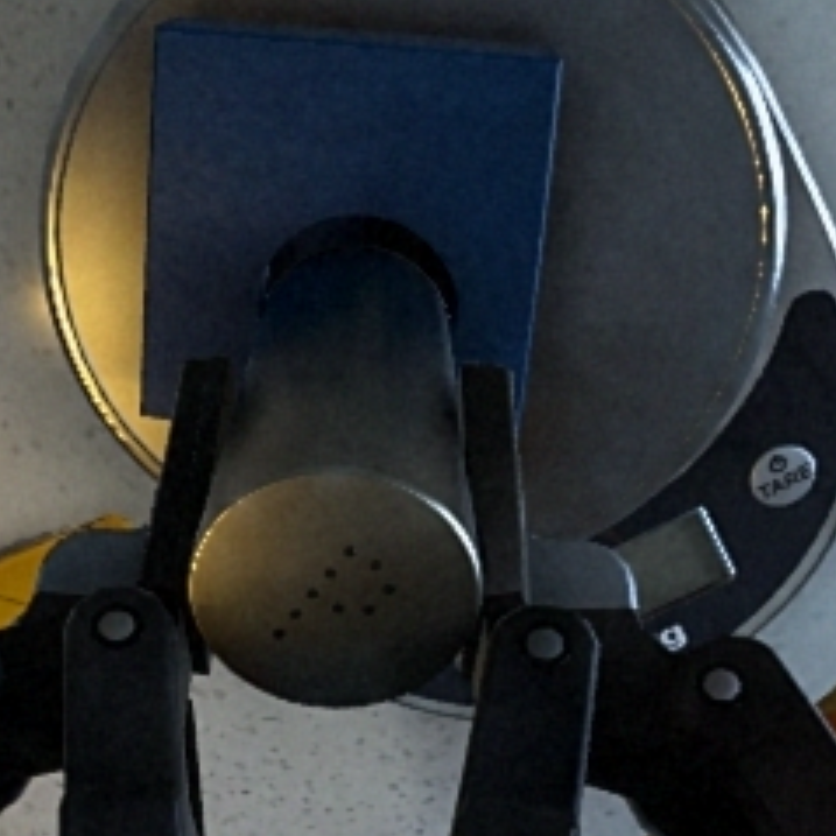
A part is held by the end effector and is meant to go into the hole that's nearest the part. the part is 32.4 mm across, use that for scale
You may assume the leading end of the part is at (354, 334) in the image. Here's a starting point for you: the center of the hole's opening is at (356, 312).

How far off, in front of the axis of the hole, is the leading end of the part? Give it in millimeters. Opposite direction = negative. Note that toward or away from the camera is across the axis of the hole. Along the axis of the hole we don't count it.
-2.5

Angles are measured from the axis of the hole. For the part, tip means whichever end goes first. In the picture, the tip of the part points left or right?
left
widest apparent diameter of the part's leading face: 191 px
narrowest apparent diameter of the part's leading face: 177 px
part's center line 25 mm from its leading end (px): (349, 393)
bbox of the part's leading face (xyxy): [258, 243, 449, 421]
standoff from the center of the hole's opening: 4.5 mm
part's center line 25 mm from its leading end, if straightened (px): (340, 391)
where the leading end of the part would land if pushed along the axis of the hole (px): (356, 326)
